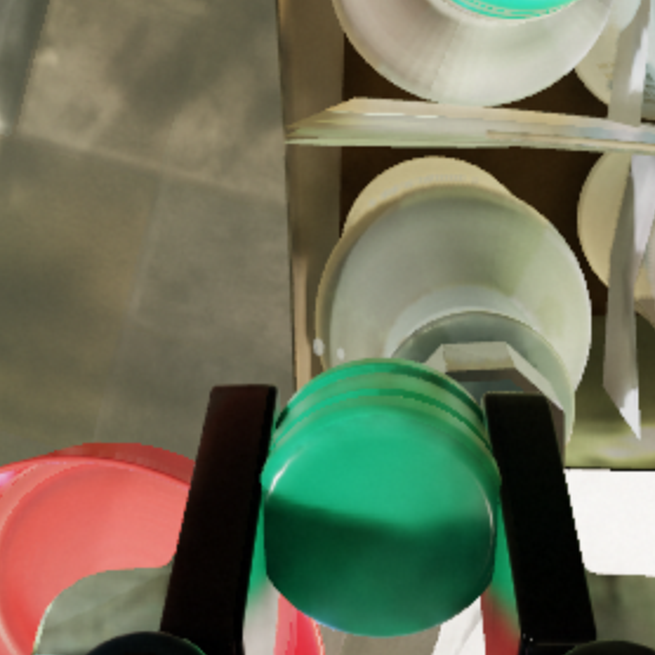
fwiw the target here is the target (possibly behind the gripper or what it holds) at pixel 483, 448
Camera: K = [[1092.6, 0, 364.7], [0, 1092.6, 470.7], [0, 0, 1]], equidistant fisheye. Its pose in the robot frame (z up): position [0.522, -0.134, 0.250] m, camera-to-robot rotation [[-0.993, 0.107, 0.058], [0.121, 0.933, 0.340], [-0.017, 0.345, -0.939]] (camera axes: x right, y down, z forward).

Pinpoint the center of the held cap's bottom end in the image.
(382, 466)
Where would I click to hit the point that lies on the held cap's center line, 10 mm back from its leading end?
(381, 505)
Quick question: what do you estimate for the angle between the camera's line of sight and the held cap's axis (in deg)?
23.5
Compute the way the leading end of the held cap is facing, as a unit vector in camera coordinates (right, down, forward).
[0.03, -0.40, 0.91]
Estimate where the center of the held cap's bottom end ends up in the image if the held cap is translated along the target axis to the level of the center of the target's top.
(383, 445)
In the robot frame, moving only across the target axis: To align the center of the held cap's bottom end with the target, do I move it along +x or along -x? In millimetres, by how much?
12 mm -x
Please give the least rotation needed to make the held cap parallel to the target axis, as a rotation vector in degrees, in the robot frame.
[4, -1, 0]
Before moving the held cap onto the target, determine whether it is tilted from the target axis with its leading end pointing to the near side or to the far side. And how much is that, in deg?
3.5° to the near side
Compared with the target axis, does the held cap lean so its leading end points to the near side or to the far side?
Near side
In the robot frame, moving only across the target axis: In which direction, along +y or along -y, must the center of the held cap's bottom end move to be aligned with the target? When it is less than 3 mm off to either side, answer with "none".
none
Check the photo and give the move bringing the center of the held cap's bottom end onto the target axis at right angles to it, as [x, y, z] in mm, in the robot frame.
[-11.6, 1.7, 0.0]
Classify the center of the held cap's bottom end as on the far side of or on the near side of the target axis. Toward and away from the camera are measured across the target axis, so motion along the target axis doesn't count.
Near side
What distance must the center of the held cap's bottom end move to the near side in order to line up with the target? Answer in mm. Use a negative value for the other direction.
-2
